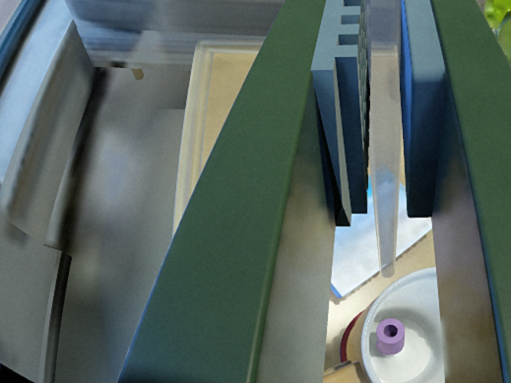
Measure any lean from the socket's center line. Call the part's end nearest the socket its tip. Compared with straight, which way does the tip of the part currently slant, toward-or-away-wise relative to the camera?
Away from the camera
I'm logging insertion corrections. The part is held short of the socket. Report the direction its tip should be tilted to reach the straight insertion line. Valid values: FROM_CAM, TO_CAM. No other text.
TO_CAM
